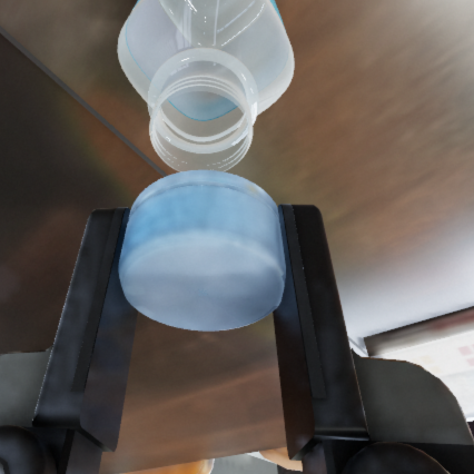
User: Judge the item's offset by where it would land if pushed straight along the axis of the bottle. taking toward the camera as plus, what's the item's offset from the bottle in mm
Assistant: -2.6 mm
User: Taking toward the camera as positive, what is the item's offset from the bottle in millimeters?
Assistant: -2.6 mm
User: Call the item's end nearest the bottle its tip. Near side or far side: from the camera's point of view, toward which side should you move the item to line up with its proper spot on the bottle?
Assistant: Near side
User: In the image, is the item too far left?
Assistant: No
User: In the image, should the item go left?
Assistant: Yes
